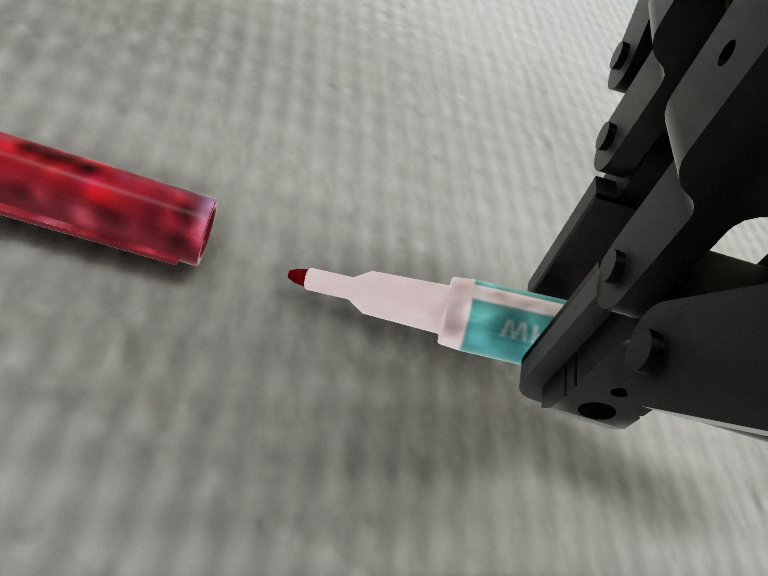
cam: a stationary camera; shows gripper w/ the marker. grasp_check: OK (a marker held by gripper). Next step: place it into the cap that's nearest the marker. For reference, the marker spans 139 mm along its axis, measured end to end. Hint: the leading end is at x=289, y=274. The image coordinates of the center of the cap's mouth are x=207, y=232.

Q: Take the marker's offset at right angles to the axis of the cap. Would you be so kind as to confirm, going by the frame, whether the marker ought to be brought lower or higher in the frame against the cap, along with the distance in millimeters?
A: Higher, 3.6 mm
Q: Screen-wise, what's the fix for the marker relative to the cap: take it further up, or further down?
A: Take it further up on the screen.
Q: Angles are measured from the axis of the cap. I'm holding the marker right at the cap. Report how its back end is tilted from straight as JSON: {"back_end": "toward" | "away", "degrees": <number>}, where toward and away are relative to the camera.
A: {"back_end": "toward", "degrees": 21}
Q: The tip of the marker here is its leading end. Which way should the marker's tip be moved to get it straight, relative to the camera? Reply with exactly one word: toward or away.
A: toward
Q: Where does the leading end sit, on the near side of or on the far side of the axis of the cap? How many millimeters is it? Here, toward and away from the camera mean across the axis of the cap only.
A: Unclear from this view: probably between 1.0 mm to the near side and 11.0 mm to the far side. I'd look again from closer, or from another side.
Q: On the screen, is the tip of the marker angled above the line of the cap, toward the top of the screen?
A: No
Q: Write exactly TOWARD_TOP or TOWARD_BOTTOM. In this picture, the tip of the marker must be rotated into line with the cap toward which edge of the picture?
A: TOWARD_TOP
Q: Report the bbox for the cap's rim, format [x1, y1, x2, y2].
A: [199, 207, 215, 257]
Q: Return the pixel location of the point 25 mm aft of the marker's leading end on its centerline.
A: x=393, y=298
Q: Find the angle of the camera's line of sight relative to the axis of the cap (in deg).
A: 86 deg
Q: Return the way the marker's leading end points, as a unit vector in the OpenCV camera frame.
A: [-0.97, -0.22, 0.10]
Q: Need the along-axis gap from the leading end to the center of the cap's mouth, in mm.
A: 19.7 mm
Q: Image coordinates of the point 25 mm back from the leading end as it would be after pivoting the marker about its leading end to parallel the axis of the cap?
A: x=387, y=303
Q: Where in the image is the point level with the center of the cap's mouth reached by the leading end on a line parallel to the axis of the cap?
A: x=203, y=248
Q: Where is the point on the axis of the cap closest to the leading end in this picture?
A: x=294, y=259
